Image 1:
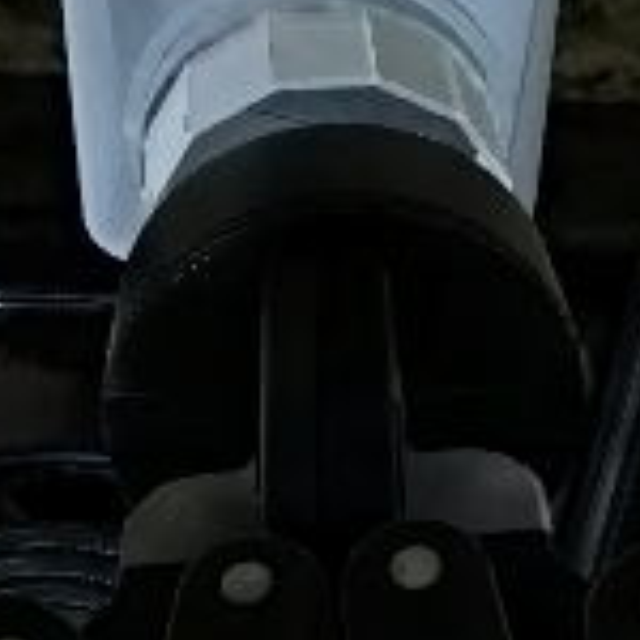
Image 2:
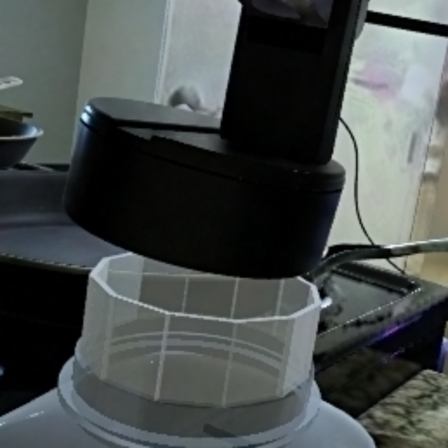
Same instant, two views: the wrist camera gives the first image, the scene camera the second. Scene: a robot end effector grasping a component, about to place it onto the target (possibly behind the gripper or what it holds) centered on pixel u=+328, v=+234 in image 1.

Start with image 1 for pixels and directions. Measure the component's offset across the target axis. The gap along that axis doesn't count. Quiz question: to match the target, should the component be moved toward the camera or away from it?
Toward it
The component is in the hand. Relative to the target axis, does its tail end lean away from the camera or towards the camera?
Towards
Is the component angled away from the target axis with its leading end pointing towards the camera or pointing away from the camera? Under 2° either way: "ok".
Away
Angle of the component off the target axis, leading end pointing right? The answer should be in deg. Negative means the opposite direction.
0
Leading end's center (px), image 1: (336, 315)
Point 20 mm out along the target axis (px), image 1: (340, 338)
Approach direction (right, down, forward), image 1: [-0.06, -0.52, 0.85]
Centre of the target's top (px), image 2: (210, 280)
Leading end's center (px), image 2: (197, 229)
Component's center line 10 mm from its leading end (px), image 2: (208, 185)
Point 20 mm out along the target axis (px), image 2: (223, 190)
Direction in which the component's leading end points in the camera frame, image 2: [-0.28, 0.94, 0.18]
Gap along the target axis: 10.3 mm
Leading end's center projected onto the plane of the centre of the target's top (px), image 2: (190, 275)
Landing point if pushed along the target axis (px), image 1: (331, 264)
